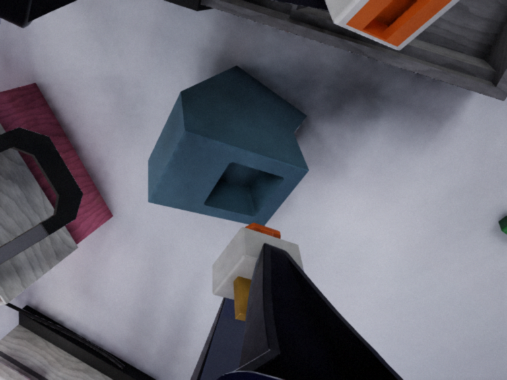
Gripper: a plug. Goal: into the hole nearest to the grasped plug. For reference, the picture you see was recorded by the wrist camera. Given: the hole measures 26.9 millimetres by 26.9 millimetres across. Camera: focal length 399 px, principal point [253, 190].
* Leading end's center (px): [253, 242]
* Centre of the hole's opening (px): [243, 191]
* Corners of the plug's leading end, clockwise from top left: [249, 219], [284, 231], [257, 262], [224, 252]
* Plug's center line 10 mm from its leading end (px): [255, 261]
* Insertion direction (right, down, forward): [-0.18, -0.71, 0.68]
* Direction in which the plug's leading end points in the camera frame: [-0.08, -0.67, 0.74]
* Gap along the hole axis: 2.29 cm
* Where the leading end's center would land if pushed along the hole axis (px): [244, 201]
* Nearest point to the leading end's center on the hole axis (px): [253, 232]

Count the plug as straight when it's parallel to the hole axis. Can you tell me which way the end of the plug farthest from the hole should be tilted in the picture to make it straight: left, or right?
Right

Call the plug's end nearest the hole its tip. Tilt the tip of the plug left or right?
Left

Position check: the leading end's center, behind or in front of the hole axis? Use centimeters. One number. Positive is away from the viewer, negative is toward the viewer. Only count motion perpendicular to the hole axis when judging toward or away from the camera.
0.67

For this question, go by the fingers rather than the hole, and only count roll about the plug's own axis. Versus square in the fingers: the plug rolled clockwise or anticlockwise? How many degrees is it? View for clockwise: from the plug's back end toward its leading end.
Clockwise, 1.4°

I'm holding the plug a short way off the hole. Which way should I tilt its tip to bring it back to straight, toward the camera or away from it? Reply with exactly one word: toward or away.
toward
